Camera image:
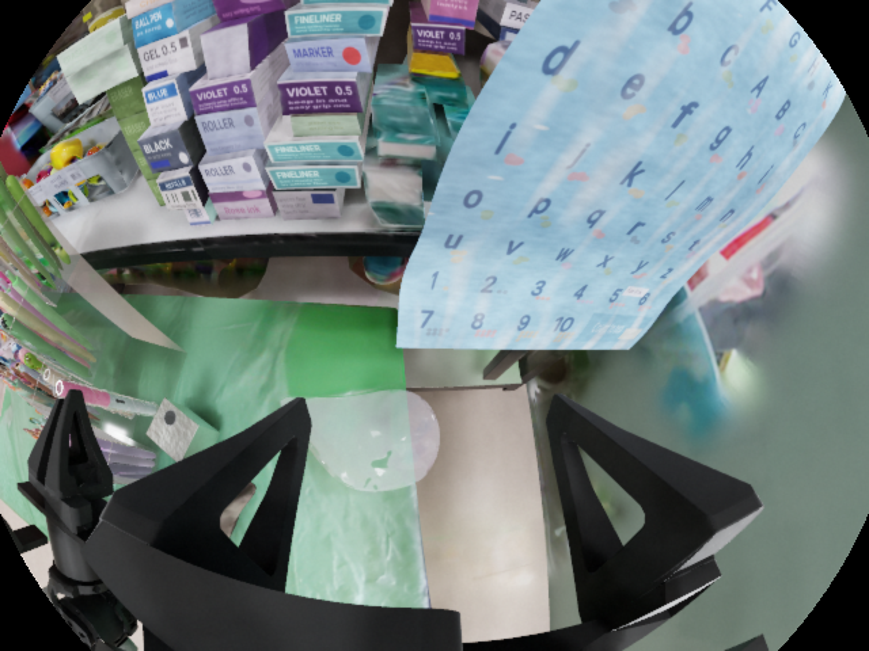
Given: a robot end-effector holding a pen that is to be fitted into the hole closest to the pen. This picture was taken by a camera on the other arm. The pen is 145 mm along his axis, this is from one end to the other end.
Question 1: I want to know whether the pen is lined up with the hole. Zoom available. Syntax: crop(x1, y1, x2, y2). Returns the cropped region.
crop(60, 320, 200, 460)
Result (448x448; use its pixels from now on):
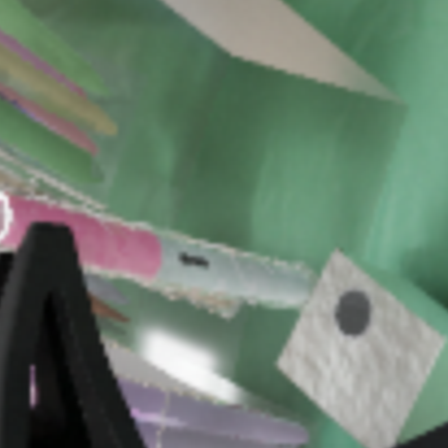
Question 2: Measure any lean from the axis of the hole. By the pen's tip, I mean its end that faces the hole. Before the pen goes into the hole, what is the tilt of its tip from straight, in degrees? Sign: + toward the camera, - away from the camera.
-2.3°
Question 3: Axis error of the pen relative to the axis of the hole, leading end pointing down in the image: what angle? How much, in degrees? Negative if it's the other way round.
-6.6
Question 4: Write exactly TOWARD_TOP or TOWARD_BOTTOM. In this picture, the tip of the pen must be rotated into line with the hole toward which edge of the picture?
TOWARD_BOTTOM
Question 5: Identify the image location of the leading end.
(303, 288)
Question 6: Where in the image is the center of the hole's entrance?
(353, 313)
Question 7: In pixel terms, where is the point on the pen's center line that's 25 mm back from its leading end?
(260, 280)
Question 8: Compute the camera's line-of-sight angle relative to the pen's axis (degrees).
37.8
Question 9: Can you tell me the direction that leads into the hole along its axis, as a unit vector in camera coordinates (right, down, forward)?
[-0.16, 0.43, 0.89]
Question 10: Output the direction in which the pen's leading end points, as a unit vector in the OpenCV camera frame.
[-0.18, 0.32, 0.93]
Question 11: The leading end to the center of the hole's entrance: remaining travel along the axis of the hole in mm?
Unclear from this far: roughly 2 to 45 mm. A closer look would help.
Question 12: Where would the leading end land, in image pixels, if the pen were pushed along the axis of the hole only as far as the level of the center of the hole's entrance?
(353, 308)
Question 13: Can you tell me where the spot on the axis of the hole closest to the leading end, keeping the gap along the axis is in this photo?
(303, 293)
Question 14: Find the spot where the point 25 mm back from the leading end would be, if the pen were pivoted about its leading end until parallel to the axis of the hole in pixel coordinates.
(259, 270)
